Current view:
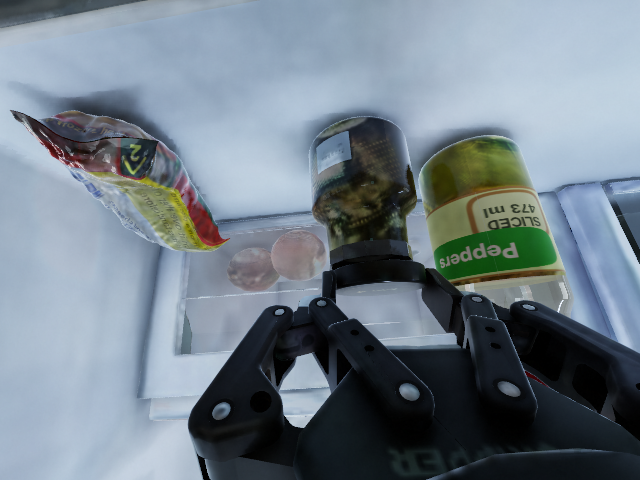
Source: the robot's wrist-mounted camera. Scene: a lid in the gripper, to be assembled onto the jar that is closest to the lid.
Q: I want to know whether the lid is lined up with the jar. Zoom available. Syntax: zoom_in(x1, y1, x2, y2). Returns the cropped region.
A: zoom_in(300, 180, 460, 340)
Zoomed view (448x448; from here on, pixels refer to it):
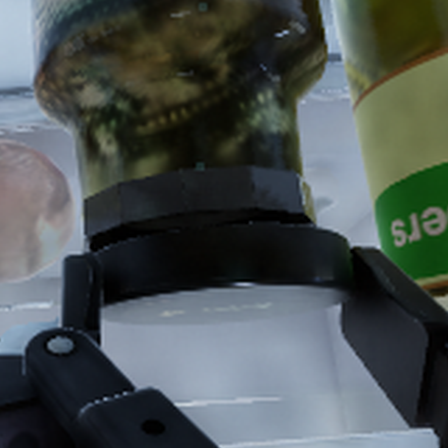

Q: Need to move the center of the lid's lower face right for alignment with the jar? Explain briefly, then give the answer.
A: Leading end at [212, 256], jar at [195, 238]
Gap along the axis ≈ 3.6 mm
Pushed straight on, it lands at [210, 241]
Its miss has a component of 14.0 px right
Scale that way ≈ 4.44 px/mm
Offset = 14.0 / 4.44 = 3.2 mm
Answer: No
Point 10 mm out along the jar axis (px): [201, 282]
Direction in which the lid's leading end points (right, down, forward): [-0.04, -0.94, 0.33]
